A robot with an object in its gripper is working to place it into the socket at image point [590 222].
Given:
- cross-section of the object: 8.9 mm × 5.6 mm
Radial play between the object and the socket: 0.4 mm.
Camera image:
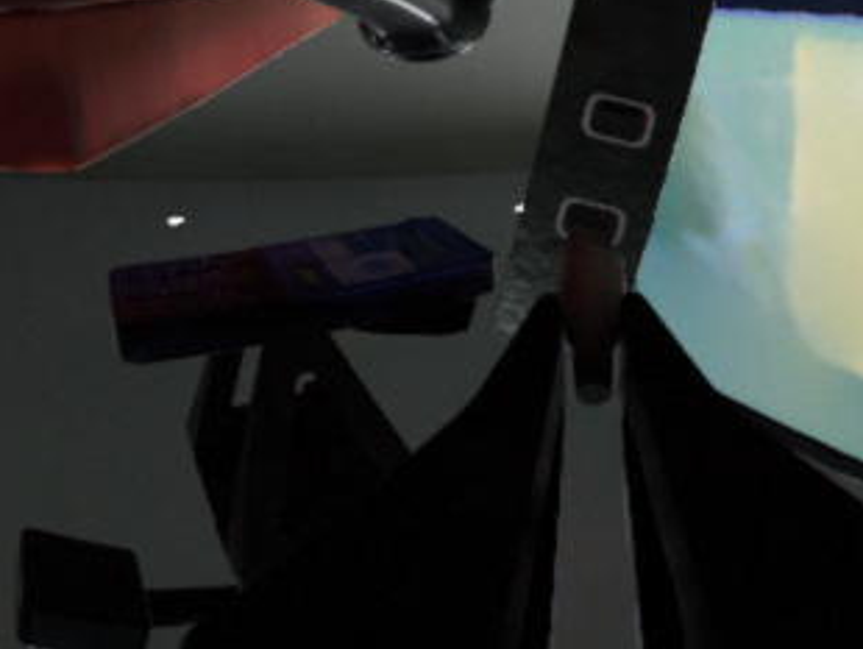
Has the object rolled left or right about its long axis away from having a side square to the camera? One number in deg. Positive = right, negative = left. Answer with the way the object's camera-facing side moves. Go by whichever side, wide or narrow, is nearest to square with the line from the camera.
25
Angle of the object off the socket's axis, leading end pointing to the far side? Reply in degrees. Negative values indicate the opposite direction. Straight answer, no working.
-15
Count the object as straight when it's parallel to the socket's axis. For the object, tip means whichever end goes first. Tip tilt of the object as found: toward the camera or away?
As found, the tip is tilted 15° toward the camera.
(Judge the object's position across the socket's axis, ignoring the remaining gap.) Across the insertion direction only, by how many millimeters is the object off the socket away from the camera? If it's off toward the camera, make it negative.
-7.7 mm
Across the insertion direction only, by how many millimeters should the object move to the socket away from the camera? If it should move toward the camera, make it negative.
+7.7 mm
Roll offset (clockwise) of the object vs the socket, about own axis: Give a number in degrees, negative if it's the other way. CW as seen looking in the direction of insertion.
10
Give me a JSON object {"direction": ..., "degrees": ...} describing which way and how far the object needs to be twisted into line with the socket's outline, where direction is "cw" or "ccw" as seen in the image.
{"direction": "ccw", "degrees": 10}
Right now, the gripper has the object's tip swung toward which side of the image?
Left
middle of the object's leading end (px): (590, 231)
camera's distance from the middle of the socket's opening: 14.8 cm
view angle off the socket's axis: 22°
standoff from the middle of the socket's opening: 0.0225 m
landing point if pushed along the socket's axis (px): (600, 183)
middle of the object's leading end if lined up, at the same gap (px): (579, 276)
